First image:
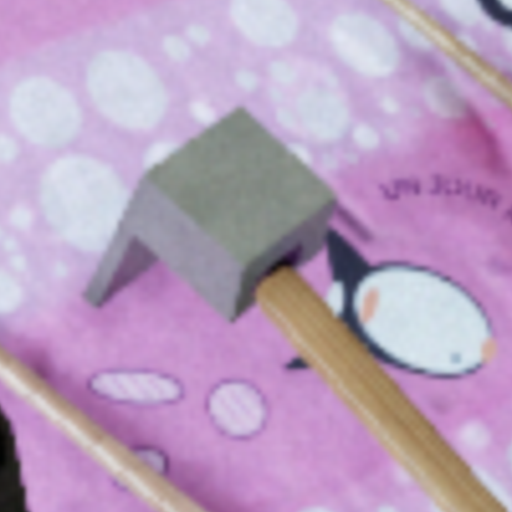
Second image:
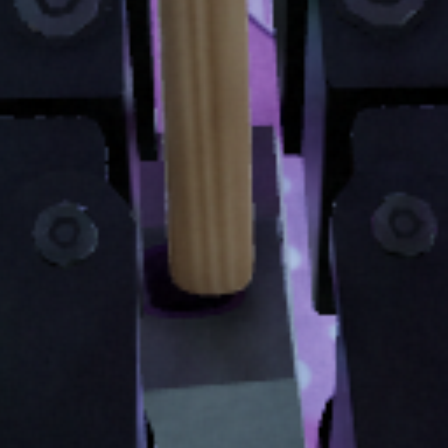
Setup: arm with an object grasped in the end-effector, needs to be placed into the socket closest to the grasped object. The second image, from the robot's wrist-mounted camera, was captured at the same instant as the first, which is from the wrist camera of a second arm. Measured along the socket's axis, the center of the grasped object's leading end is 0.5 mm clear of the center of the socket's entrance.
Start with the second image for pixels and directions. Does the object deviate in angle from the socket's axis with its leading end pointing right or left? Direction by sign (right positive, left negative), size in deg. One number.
-4

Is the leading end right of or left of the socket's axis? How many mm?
2.8 mm right

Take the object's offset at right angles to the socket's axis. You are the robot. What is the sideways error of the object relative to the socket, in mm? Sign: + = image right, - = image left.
+2.8 mm

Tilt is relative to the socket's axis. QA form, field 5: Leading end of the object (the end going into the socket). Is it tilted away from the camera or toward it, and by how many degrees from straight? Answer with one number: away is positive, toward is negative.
-5°

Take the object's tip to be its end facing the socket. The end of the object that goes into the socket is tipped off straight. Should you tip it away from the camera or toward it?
away
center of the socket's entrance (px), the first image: (278, 270)
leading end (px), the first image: (269, 279)
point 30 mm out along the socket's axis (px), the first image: (379, 363)
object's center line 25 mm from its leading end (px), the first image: (345, 367)
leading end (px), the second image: (211, 277)
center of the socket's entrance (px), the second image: (188, 279)
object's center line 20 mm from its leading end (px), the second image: (208, 177)
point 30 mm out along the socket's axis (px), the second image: (165, 147)
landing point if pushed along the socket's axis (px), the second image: (211, 279)
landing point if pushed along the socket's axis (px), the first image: (268, 277)

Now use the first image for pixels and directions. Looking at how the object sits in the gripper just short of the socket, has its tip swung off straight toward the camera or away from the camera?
Its tip has swung 3° toward the camera.

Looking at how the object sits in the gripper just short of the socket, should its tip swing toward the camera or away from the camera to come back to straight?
Its tip should swing 3° away from the camera.
